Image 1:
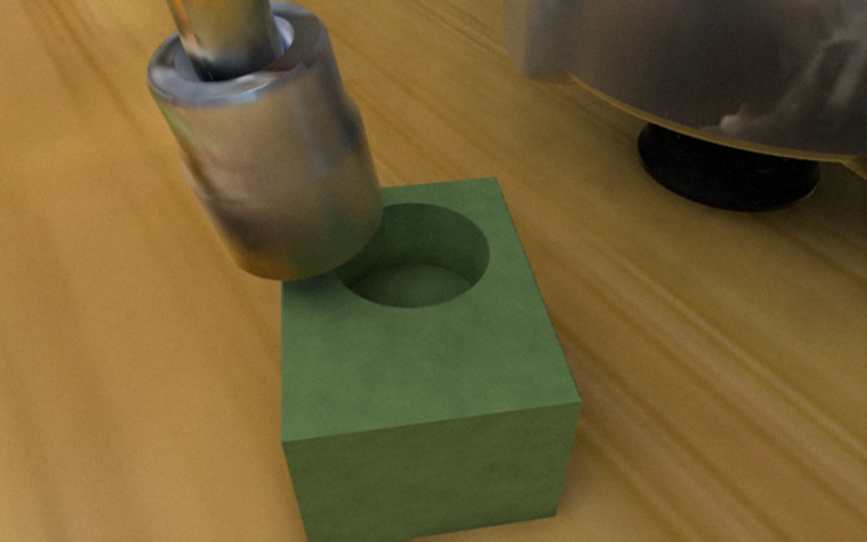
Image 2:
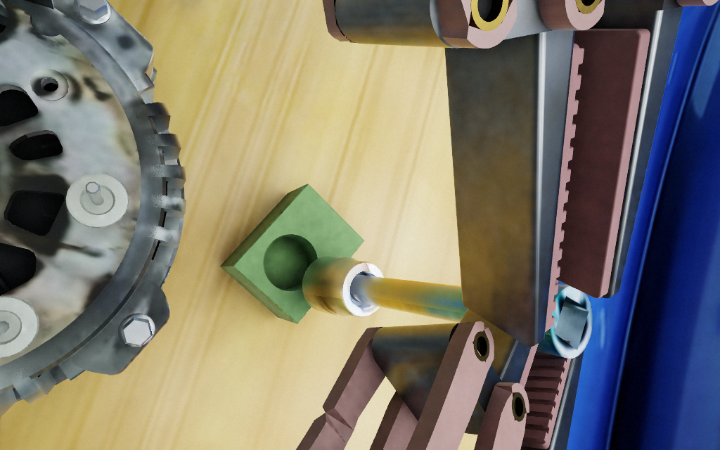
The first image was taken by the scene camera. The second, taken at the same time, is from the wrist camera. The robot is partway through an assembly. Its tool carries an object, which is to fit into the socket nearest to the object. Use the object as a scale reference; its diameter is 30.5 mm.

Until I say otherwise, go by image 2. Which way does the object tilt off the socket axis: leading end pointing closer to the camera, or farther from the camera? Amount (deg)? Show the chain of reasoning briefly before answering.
If it were straight, the object would be seen about 22° from end-on
It's seen about 32° from end-on
Its rear end leans 32 - 22 = 10° farther from the camera, so its leading end points closer to the camera
Answer: closer, 10°
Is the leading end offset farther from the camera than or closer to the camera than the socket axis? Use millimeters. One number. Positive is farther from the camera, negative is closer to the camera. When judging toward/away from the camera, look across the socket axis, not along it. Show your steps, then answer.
Image 2: leading end at (325, 283), socket at (291, 262)
Image 1: leading end at (304, 219), socket at (410, 251)
Let g be the gap along the axis, d the offset away from image 2's camera, and s the offset downward in image 2
s ≈ 11.2 mm
In image 2 it looks 18.6 mm out along the axis: 0.31 g + 0.95 d - 0.06 s = 18.6
In image 1 it looks 6.5 mm out along the axis: 0.75 g - 0.47 d + 0.46 s = 6.5
Solving: g = 12.0 mm, d = 16.4 mm
Answer: +16.4
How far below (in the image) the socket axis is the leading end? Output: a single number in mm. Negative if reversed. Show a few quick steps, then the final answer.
Leading end at (325, 283), socket at (291, 262)
Gap along the axis ≈ 12.1 mm
Pushed straight in, it lands at (317, 283)
Its miss has a component of 19.9 px down in the image
Scale that way ≈ 1.77 px/mm
Offset = 19.9 / 1.77 = 11.2 mm
Answer: +11.2
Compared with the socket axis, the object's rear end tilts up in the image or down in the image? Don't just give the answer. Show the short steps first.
Leading end at (325, 283)
50 mm back along its center line: (382, 292)
If it were straight, that would be at (367, 287)
The difference has a component of 4.6 px down in the image
At about 2.19 px/mm, that's 4.6 / 2.19 = 2.1 mm
Its rear end leans asin(2.1 / 50) = 2° that way, so its leading end points up in the image
Answer: down
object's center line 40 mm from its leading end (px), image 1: (224, 21)
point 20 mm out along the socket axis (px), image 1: (408, 168)
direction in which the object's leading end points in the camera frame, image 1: [0.15, 0.65, 0.74]
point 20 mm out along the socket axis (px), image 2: (303, 262)
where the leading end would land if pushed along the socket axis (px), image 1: (312, 267)
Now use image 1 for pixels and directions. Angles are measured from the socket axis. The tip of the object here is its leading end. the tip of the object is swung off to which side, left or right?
right
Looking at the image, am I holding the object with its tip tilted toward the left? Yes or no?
No
